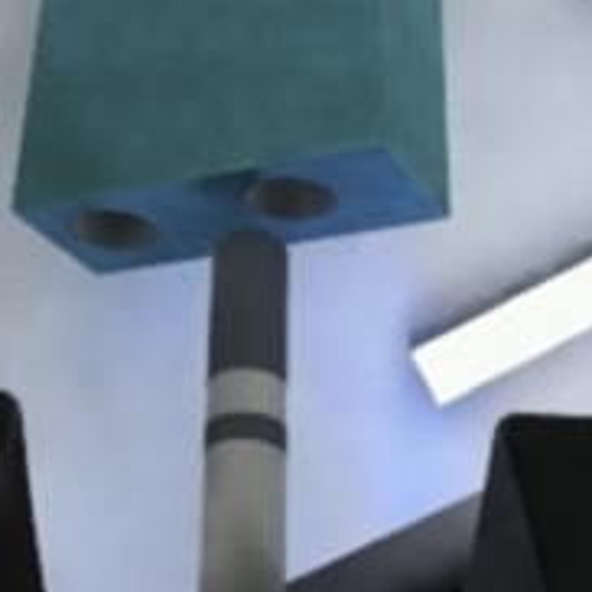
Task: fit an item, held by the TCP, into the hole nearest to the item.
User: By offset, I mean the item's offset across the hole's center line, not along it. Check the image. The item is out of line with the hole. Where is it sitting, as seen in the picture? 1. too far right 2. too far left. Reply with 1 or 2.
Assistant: 2
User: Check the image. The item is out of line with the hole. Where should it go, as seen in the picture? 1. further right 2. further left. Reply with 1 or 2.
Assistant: 1
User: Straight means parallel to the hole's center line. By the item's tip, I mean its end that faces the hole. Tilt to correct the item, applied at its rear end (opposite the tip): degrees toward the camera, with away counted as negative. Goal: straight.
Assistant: -7.9°
